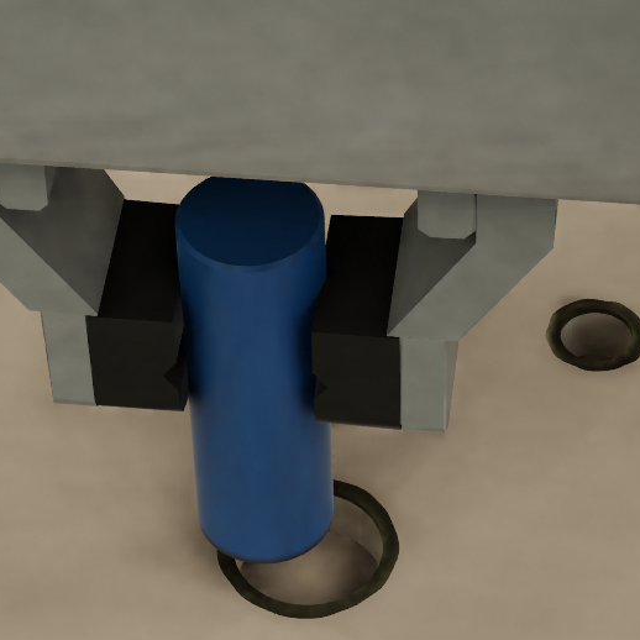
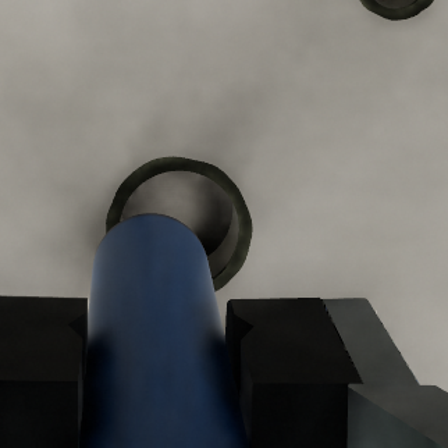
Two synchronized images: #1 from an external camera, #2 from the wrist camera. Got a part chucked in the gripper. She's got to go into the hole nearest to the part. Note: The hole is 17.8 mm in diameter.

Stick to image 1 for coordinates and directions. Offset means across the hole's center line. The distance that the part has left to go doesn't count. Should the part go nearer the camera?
No

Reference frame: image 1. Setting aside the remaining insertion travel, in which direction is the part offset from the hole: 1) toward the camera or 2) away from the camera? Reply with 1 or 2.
1

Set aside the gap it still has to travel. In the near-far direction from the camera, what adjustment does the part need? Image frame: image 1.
Move it farther from the camera.

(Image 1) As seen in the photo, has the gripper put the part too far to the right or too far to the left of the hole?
It has put it too far to the left.

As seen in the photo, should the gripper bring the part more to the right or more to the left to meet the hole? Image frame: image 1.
It should bring it more to the right.
